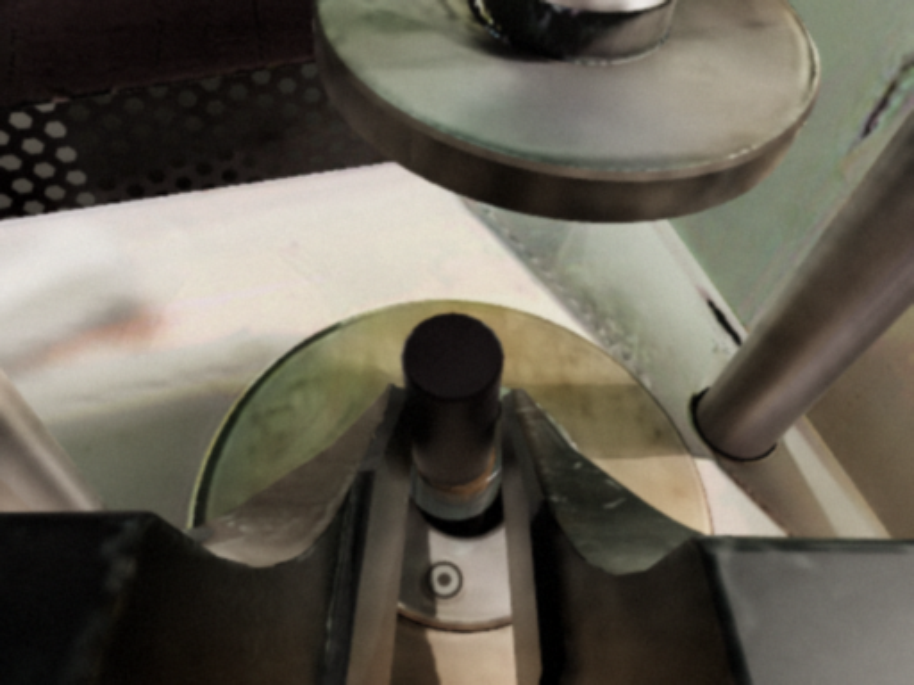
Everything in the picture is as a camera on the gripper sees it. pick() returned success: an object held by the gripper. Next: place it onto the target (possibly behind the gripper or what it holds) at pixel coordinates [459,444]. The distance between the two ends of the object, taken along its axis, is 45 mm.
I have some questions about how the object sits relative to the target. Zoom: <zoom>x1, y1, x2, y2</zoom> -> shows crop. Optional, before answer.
<zoom>200, 190, 570, 560</zoom>
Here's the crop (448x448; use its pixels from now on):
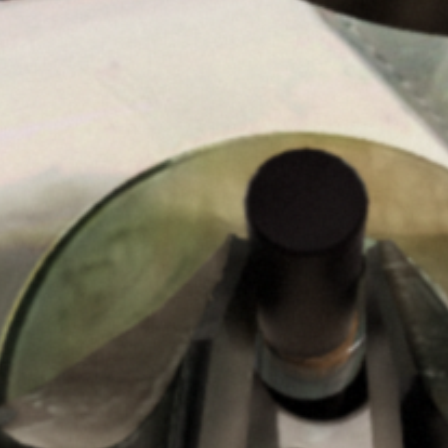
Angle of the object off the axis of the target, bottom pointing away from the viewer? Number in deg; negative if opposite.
7.2
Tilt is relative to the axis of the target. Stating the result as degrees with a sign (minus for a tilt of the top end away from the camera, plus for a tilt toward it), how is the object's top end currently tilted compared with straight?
+7.2°
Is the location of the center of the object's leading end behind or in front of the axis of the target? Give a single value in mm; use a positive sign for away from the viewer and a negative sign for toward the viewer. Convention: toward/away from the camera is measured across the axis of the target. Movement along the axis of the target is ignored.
-4.6
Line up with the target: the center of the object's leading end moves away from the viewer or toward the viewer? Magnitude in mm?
away, 4.6 mm
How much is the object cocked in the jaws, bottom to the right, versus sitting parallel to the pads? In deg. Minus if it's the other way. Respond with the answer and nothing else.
-0.1
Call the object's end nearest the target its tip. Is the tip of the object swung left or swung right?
It's swung right.
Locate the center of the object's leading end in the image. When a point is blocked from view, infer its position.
(306, 313)
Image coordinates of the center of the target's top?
(314, 307)
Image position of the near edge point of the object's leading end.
(298, 359)
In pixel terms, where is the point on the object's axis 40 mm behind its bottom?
(306, 214)
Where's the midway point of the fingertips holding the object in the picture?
(306, 233)
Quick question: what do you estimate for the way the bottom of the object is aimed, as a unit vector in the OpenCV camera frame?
[0.00, 0.50, 0.87]
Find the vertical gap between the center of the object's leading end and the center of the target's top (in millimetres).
5.5 mm
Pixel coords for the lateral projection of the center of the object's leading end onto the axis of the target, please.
(316, 293)
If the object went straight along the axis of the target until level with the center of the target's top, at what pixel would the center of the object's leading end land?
(304, 326)
